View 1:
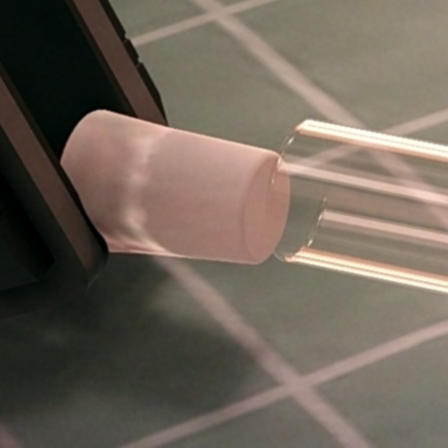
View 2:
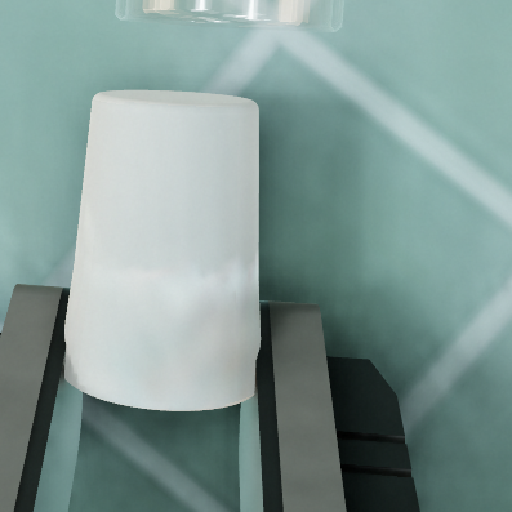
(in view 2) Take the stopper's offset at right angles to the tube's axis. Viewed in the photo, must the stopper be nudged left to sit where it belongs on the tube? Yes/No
No

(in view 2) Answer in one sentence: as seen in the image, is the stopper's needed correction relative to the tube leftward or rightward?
Its needed correction is rightward.

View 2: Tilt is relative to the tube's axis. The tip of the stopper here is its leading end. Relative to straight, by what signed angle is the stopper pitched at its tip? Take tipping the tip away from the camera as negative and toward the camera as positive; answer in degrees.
+2°

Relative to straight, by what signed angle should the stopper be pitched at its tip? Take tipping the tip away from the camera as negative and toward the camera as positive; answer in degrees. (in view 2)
-2°

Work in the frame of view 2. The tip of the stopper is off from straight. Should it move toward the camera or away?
away

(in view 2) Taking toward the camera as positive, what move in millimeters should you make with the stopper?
7.2 mm

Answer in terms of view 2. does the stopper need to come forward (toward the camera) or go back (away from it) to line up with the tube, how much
forward, 7.2 mm

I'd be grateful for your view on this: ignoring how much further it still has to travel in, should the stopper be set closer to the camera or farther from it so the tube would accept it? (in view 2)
closer
